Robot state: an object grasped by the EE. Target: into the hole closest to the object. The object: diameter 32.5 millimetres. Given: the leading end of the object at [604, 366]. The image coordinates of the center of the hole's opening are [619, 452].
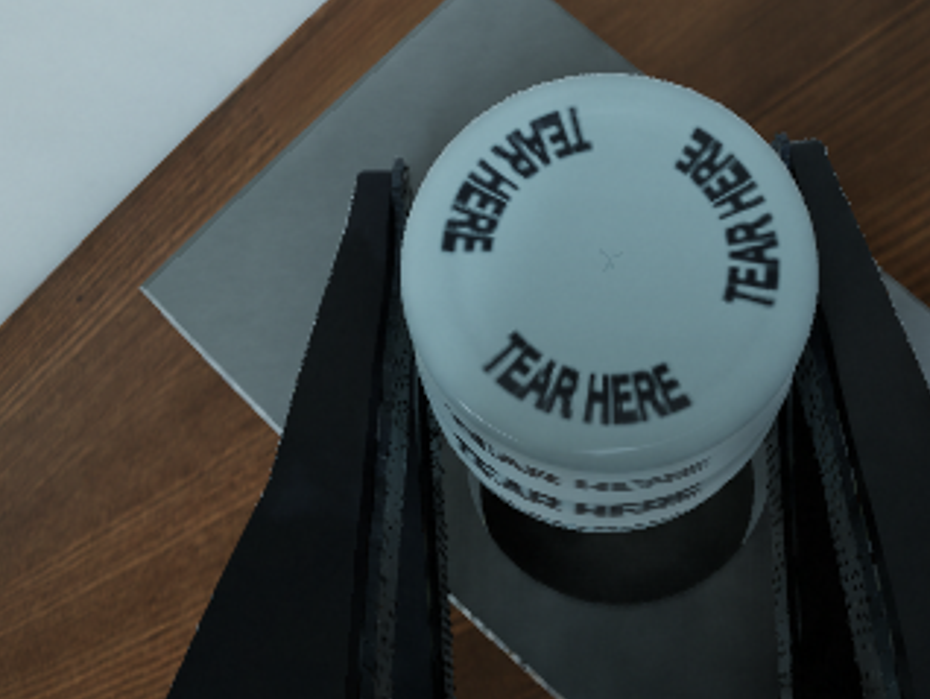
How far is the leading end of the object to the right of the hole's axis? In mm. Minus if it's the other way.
-1.9
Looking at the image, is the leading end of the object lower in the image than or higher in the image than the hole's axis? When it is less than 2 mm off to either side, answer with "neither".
Higher
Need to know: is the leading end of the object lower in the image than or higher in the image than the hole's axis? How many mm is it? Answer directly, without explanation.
Higher, 2.9 mm
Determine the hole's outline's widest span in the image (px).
306 px
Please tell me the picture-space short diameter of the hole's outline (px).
296 px
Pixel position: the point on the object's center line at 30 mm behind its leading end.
[609, 268]
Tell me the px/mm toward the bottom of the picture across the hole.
8.8
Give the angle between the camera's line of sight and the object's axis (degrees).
14 degrees
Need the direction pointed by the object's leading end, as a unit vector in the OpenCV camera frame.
[-0.02, 0.39, 0.92]
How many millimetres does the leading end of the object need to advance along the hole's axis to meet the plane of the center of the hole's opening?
Hard to tell from nearly end-on: about 22 to 39 mm. A side view would settle it.
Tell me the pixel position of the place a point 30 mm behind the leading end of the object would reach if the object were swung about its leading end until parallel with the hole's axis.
[605, 262]
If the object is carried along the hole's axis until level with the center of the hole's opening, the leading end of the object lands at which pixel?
[603, 427]
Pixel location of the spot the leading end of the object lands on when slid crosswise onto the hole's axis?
[623, 396]
